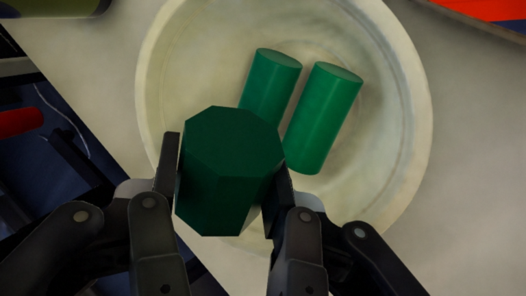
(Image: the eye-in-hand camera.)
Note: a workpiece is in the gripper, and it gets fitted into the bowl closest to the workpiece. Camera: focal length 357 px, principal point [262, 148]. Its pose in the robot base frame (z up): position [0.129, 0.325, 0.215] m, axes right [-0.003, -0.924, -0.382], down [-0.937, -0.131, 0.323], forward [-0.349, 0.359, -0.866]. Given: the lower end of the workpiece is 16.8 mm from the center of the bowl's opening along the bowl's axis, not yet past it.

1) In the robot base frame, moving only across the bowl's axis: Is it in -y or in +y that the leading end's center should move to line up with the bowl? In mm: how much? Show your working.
Move right ≈ -2.9 mm, along [0.00, -1.00, 0.00]
Move down in the image ≈ -5.6 mm, along [-1.00, 0.00, 0.00]
y: -2.9 × -1.0 + -5.6 × 0.0 = 2.9 mm
So: 2.9 mm +y

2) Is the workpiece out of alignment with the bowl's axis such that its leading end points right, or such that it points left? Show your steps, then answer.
Leading end at [251, 151]
30 mm back along its center line: [207, 186]
If it were straight, that would be at [219, 177]
The difference has a component of 13.7 px left
At about 2.27 px/mm, that's 13.7 / 2.27 = 6.0 mm
Its tail end leans asin(6.0 / 30) = 12° that way, so its leading end points right
So: Right

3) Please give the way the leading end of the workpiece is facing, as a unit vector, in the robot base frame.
[0.19, -0.20, -0.96]

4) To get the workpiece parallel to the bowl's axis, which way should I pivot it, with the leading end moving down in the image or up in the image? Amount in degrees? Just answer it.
11° down

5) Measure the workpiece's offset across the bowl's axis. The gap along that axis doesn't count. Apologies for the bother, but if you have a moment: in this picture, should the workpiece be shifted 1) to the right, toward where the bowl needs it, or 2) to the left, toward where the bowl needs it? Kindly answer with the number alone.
2

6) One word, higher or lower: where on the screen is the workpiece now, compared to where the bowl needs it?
lower

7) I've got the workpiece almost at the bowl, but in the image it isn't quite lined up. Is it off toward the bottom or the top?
bottom

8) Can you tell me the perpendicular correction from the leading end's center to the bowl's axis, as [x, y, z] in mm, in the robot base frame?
[5.6, 2.9, 0.0]

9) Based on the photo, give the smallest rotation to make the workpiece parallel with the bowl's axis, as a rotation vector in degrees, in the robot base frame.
[12, 11, 0]

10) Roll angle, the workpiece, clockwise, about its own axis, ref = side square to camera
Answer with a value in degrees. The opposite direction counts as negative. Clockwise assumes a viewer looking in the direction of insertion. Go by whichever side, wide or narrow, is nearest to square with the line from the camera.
-22

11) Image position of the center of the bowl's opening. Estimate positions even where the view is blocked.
[259, 128]

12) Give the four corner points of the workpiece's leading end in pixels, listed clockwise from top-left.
[245, 106], [280, 130], [256, 190], [227, 168]

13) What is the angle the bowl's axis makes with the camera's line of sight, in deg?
29

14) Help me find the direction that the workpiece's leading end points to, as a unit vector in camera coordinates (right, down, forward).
[0.55, -0.46, 0.70]

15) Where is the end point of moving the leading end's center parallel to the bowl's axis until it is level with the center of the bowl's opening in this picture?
[265, 140]
